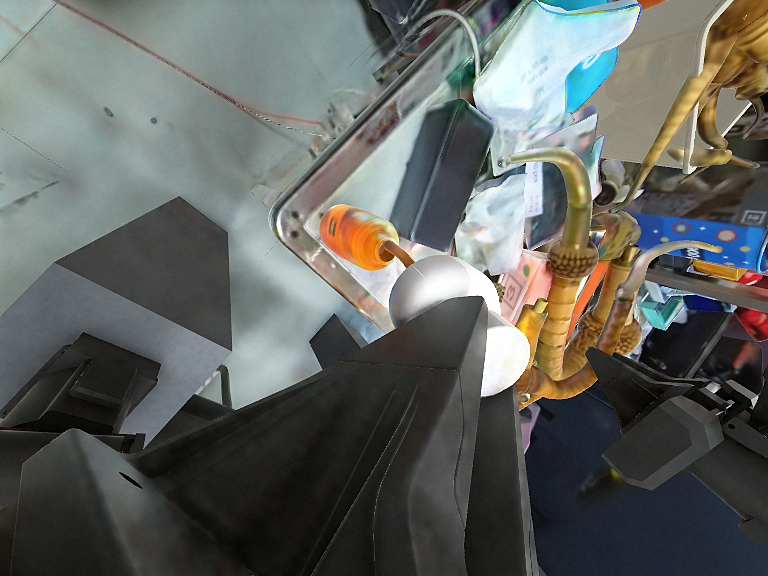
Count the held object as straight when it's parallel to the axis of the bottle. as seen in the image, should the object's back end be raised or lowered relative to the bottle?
it should be raised.

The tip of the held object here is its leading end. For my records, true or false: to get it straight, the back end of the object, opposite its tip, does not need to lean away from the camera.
False

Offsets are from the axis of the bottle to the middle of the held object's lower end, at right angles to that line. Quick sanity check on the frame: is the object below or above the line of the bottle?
Above

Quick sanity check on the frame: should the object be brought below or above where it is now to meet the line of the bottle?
Below

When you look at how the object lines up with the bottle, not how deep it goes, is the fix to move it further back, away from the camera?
Yes

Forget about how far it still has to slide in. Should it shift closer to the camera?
No

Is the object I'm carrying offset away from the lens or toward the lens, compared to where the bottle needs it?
It's offset toward the lens.
